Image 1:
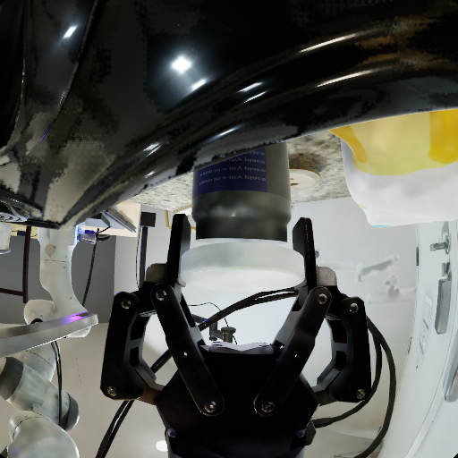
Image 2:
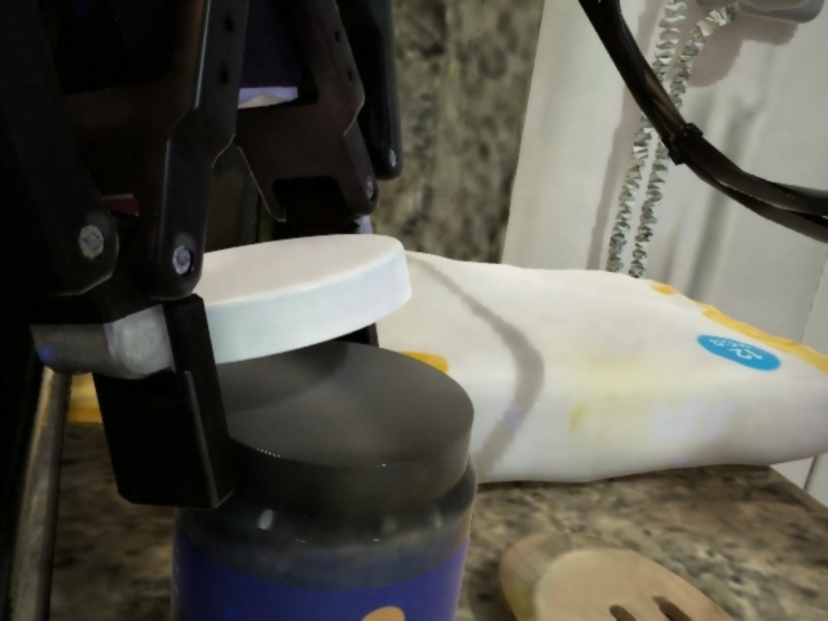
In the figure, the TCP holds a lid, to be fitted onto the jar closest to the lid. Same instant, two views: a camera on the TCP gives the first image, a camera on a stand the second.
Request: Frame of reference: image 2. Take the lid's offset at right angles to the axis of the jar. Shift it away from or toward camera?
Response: Toward
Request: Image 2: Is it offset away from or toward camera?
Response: Away
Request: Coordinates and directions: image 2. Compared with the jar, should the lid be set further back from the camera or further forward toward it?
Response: Further forward
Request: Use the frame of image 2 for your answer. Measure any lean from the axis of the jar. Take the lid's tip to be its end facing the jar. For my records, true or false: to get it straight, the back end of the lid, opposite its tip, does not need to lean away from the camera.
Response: True
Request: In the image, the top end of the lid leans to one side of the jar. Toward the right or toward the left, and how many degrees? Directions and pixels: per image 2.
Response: Toward the left, 15°
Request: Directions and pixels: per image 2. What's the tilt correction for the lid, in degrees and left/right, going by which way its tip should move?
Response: 15° left
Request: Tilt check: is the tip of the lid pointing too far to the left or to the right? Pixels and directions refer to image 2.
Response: right
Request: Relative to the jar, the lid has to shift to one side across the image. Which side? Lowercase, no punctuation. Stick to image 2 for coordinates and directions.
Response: right
